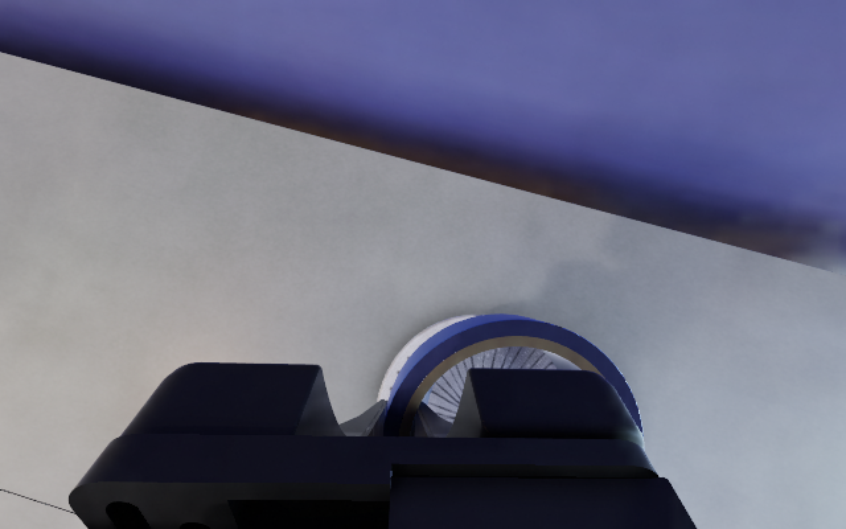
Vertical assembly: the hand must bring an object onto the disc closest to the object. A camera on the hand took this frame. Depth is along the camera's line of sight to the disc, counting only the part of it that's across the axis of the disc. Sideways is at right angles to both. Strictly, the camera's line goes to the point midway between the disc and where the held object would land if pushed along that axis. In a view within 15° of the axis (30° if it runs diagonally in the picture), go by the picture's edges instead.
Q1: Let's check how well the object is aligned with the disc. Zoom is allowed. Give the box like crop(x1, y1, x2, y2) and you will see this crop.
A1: crop(290, 119, 700, 529)
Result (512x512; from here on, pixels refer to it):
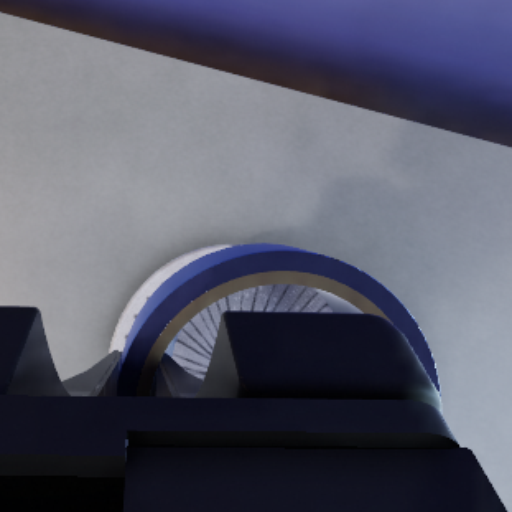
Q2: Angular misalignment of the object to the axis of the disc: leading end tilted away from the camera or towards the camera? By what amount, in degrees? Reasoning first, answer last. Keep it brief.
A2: Leading end at (260, 380)
10 mm back along its center line: (268, 392)
If it were straight, that would be at (266, 389)
The difference has a component of 3.5 px away from the camera
At about 3.22 px/mm, that's 3.5 / 3.22 = 1.1 mm
Its tail end leans asin(1.1 / 10) = 6° that way, so its leading end points towards the camera
So: towards, 6°
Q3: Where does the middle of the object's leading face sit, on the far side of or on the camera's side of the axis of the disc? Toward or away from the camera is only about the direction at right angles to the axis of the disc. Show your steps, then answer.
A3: Leading end at (260, 380), disc at (237, 377)
Gap along the axis ≈ 21.3 mm
Pushed straight on, it lands at (250, 365)
Its miss has a component of 3.8 px towards the camera
Scale that way ≈ 2.66 px/mm
Offset = 3.8 / 2.66 = 1.4 mm
So: camera's side
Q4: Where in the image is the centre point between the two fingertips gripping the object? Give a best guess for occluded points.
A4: (137, 360)
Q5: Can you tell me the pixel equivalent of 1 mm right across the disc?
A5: 2.5
